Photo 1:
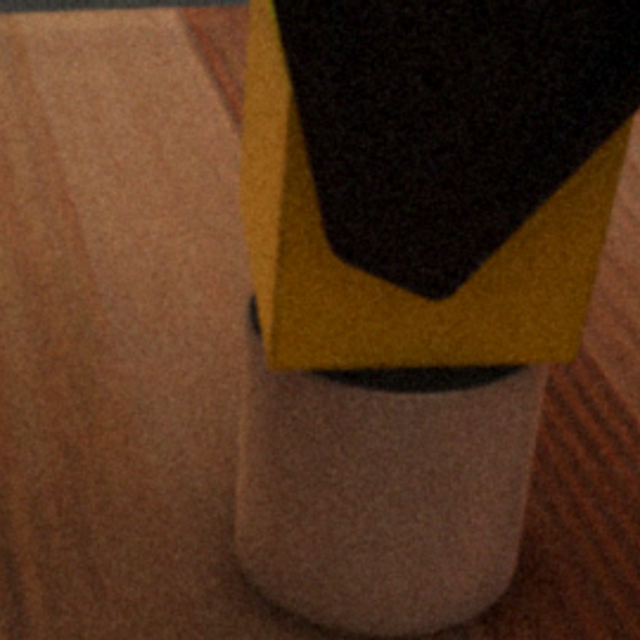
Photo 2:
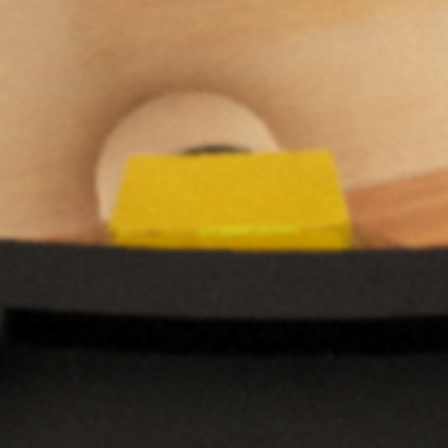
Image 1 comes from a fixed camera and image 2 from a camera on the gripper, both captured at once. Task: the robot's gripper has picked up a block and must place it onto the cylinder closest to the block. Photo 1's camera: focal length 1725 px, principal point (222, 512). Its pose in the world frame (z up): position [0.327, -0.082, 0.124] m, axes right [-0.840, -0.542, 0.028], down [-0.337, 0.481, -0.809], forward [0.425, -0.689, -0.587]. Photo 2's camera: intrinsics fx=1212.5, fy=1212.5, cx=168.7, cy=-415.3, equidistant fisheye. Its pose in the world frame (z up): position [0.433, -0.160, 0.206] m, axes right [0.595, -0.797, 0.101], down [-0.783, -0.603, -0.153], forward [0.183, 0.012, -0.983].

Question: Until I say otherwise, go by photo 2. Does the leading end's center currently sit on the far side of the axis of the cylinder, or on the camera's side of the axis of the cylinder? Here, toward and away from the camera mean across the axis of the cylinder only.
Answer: far side

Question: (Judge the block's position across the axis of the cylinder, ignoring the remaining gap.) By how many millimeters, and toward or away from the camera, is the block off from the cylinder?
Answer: 1 mm away from the camera.

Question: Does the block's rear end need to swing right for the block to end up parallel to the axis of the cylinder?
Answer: yes

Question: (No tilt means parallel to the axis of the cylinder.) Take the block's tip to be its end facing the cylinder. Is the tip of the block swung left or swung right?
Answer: It's swung right.
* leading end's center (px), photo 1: (398, 279)
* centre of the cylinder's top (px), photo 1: (398, 313)
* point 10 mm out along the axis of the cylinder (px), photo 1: (407, 221)
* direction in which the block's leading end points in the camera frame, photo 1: [-0.04, 0.71, 0.70]
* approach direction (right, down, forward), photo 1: [-0.03, 0.81, 0.59]
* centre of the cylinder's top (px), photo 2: (213, 240)
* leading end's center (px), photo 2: (231, 247)
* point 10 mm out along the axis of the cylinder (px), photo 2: (223, 267)
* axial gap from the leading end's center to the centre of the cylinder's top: 3 mm
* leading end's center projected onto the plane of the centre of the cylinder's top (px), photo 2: (229, 240)
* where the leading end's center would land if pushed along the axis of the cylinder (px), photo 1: (396, 301)

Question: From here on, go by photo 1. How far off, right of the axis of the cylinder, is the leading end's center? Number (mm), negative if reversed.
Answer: 0

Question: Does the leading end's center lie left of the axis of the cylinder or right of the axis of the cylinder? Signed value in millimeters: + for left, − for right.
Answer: 0
